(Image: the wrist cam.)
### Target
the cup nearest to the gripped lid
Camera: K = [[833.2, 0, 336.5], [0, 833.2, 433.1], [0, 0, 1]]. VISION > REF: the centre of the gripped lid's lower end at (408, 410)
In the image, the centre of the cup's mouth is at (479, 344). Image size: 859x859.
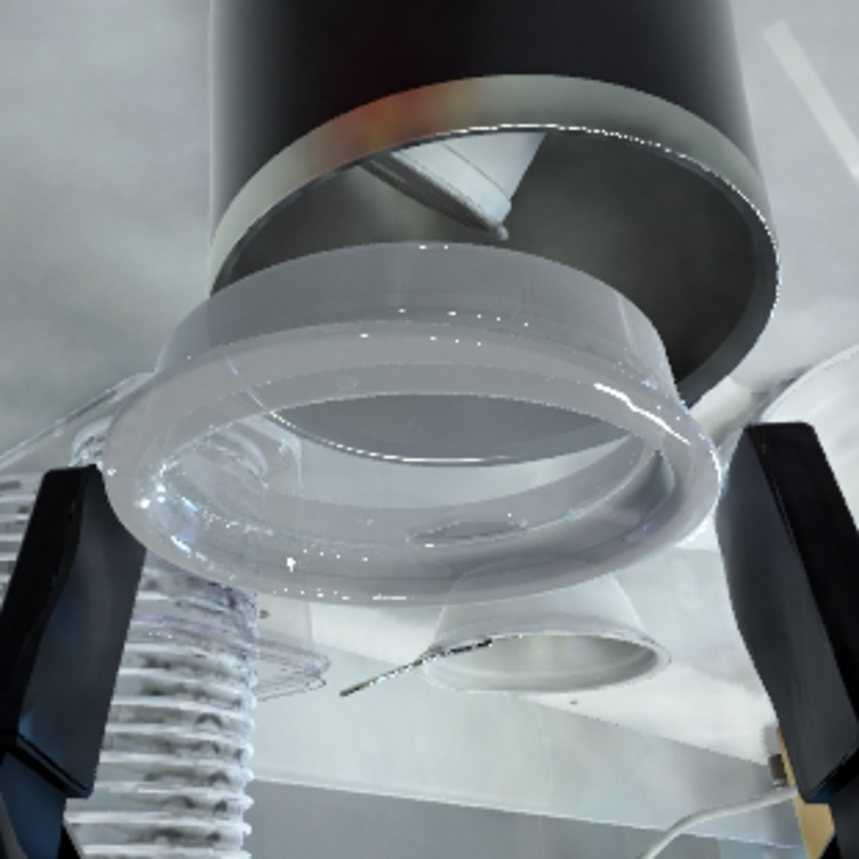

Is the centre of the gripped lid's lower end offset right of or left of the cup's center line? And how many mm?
11 mm left
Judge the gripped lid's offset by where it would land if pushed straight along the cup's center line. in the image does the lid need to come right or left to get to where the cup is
right
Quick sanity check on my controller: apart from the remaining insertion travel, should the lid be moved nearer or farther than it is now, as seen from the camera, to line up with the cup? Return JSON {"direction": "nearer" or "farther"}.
{"direction": "nearer"}
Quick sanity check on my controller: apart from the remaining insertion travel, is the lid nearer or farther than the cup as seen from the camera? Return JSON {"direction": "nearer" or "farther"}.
{"direction": "farther"}
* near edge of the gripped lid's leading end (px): (385, 239)
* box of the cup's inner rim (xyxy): [218, 136, 759, 462]
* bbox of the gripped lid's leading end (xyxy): [153, 239, 667, 509]
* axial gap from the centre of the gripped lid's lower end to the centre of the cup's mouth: 8 mm
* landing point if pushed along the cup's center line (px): (406, 362)
